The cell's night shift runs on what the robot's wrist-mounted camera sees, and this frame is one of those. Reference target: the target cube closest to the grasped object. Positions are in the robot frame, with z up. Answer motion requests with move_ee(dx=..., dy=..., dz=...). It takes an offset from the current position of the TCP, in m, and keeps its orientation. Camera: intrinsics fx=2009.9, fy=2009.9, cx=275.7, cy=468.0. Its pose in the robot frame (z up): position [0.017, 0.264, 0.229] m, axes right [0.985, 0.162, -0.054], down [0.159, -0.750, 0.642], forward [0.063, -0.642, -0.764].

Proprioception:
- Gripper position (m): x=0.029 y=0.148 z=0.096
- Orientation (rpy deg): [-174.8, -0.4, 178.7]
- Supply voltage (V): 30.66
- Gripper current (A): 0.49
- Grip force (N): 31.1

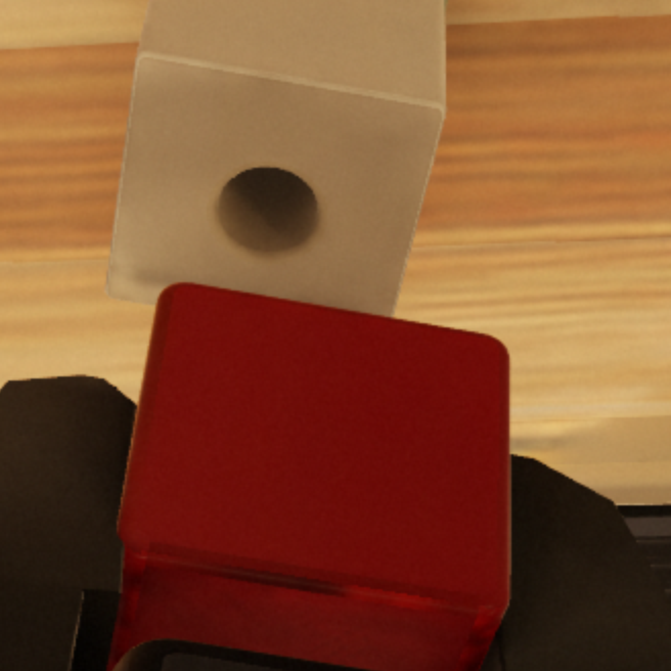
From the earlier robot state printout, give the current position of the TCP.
x=0.029 y=0.148 z=0.096

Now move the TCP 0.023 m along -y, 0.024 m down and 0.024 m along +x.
move_ee(dx=0.024, dy=-0.023, dz=-0.024)
